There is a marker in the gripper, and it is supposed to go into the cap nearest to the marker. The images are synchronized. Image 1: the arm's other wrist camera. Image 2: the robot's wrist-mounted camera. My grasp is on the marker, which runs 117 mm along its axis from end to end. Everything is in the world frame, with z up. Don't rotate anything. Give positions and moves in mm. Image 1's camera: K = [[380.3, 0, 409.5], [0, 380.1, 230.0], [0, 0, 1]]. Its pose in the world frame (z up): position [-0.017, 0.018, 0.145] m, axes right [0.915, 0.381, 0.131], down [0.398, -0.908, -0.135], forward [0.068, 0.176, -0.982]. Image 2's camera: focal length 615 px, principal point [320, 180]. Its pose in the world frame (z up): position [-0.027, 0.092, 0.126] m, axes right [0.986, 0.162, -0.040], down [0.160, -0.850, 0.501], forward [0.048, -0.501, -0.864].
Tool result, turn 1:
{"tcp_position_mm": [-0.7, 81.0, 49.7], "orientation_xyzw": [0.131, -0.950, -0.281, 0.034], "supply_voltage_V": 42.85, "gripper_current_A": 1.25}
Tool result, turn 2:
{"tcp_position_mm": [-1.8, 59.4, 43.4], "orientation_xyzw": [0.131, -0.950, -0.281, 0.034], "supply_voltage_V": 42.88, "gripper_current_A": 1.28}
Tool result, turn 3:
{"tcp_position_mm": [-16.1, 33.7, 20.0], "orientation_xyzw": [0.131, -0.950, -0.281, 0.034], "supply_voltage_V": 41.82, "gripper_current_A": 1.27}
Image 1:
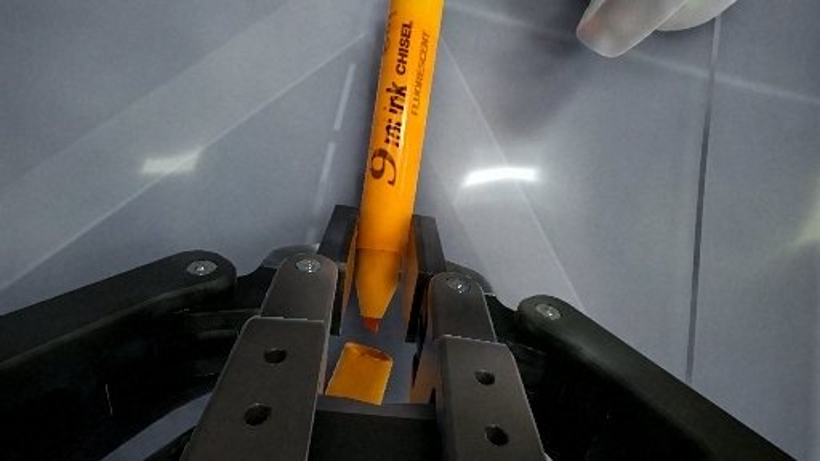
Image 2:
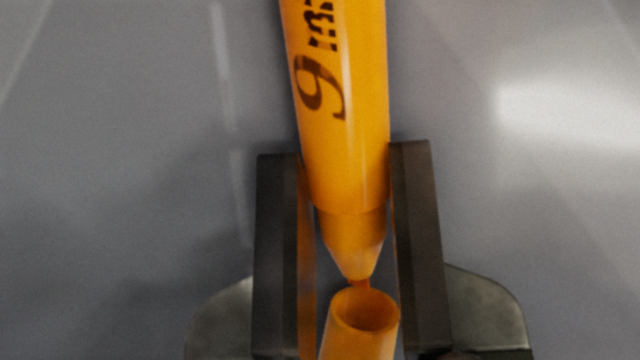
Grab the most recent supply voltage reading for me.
41.82 V
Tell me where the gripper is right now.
[-16.1, 33.7, 20.0]
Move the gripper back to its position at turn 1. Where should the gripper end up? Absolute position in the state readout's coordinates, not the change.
[-0.7, 81.0, 49.7]
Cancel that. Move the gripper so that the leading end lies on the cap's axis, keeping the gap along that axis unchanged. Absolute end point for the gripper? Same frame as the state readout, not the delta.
[-14.6, 33.8, 20.5]
